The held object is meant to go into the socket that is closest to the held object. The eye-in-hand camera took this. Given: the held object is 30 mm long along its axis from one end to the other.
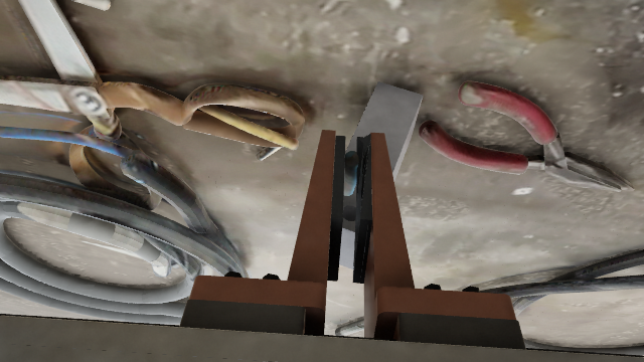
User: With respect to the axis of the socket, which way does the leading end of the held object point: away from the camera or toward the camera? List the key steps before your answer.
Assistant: If it were straight, the held object would be seen about 33° from end-on
It's seen about 21° from end-on
Its rear end leans 33 - 21 = 12° toward the camera, so its leading end points away from the camera
=> Away
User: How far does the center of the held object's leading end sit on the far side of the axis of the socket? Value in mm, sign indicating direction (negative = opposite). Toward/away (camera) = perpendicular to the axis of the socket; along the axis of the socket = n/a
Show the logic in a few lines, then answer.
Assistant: Leading end at [347, 191], socket at [350, 213]
Gap along the axis ≈ 5.8 mm
Pushed straight in, it lands at [345, 199]
Its miss has a component of 12.8 px away from the camera
Scale that way ≈ 2.37 px/mm
Offset = 12.8 / 2.37 = 5.4 mm
=> 5.4
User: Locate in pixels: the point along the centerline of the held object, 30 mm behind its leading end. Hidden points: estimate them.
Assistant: [352, 155]
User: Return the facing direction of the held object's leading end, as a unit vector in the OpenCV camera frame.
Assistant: [-0.01, 0.38, 0.93]
